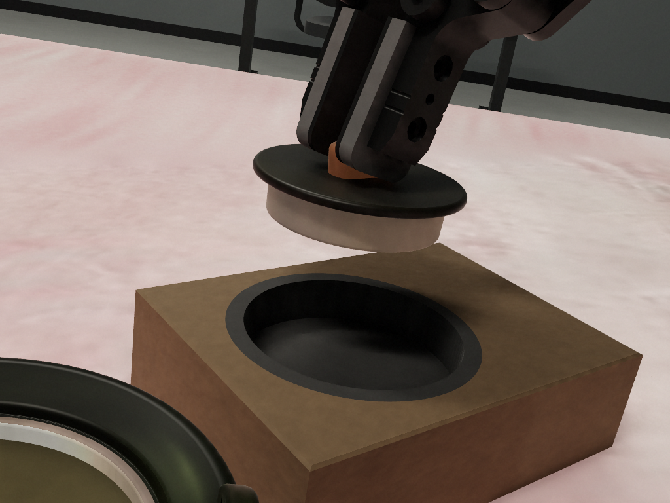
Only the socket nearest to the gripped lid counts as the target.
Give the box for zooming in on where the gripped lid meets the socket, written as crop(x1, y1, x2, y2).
crop(200, 120, 580, 500)
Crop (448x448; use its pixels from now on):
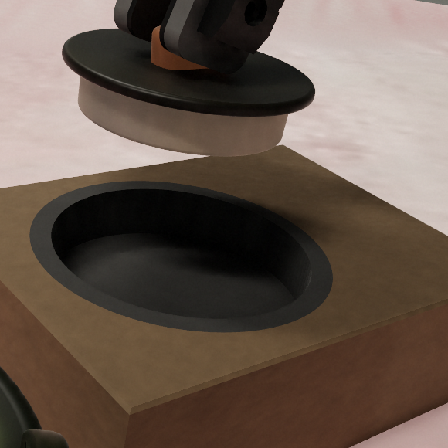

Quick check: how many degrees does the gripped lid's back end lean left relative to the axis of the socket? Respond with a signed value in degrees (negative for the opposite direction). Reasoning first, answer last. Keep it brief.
Leading end at (179, 117)
10 mm back along its center line: (187, 77)
If it were straight, that would be at (186, 77)
The difference has a component of 0.7 px right
At about 4.3 px/mm, that's 0.7 / 4.3 = 0.2 mm
Its back end leans asin(0.2 / 10) = 1° that way, so its leading end points left
Answer: -1

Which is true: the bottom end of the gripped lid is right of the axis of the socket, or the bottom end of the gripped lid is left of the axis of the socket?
left

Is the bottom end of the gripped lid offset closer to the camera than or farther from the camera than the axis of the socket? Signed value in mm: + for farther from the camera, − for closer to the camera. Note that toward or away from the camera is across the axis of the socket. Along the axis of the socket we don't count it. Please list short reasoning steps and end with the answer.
Leading end at (179, 117), socket at (182, 245)
Gap along the axis ≈ 24.3 mm
Pushed straight in, it lands at (164, 209)
Its miss has a component of 32.8 px farther from the camera
Scale that way ≈ 1.87 px/mm
Offset = 32.8 / 1.87 = 17.5 mm
Answer: 17.5

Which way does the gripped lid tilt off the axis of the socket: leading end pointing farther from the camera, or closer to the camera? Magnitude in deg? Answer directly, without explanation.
closer, 2 deg

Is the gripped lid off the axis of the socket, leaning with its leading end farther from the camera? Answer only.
no

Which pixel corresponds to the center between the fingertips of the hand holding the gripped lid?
(185, 19)

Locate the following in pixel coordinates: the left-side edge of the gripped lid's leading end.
(78, 99)

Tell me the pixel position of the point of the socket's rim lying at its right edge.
(311, 268)

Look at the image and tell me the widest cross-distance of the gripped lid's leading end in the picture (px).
207 px

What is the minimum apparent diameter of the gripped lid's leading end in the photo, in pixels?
64 px

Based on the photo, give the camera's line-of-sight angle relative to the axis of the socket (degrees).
63 deg
